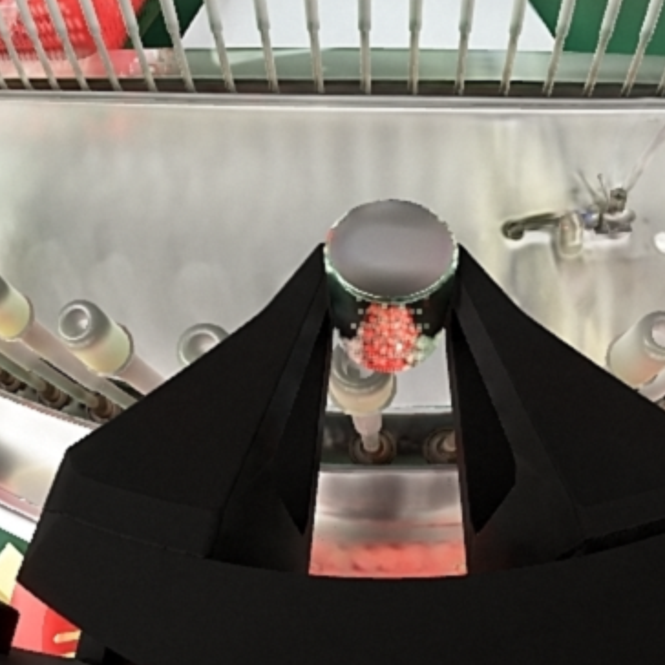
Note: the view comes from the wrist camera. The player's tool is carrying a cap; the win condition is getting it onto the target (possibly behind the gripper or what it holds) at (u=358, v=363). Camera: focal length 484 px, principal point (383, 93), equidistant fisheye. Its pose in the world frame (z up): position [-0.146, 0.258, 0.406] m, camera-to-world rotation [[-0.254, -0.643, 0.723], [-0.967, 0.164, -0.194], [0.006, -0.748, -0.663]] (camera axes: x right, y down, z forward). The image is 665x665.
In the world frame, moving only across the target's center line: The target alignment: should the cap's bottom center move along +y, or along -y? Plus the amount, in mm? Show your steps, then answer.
Move right ≈ -8.5 mm, along [-0.20, -0.98, 0.00]
Move farther from the camera ≈ 0.7 mm, along [0.98, -0.20, 0.00]
y: -8.5 × -0.98 + 0.7 × -0.2 = 8.2 mm
=> +y, 8.2 mm
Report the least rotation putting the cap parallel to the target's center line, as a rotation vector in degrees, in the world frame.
[-2, -7, 0]
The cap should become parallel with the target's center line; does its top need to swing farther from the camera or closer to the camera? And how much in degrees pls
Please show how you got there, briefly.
If it were straight, the cap would be seen about 21° from end-on
It's seen about 28° from end-on
Its top leans 28 - 21 = 7° farther from the camera, so its bottom points closer to the camera
=> Closer, 7°
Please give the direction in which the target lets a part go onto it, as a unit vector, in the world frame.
[0.00, 0.00, -1.00]
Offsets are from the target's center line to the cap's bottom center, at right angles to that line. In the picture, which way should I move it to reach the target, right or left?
left
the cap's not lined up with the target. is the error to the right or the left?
to the right
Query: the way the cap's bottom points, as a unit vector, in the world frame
[-0.11, 0.03, -0.99]
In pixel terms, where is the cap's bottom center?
(388, 324)
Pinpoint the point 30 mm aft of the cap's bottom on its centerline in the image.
(391, 251)
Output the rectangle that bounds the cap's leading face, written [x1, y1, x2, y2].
[335, 280, 442, 372]
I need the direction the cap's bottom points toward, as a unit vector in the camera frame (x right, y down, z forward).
[-0.01, 0.82, 0.57]
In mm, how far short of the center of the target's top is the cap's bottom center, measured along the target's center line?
34.9 mm
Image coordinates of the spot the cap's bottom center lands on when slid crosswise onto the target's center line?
(353, 323)
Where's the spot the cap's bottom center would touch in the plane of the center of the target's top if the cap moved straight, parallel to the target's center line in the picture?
(387, 364)
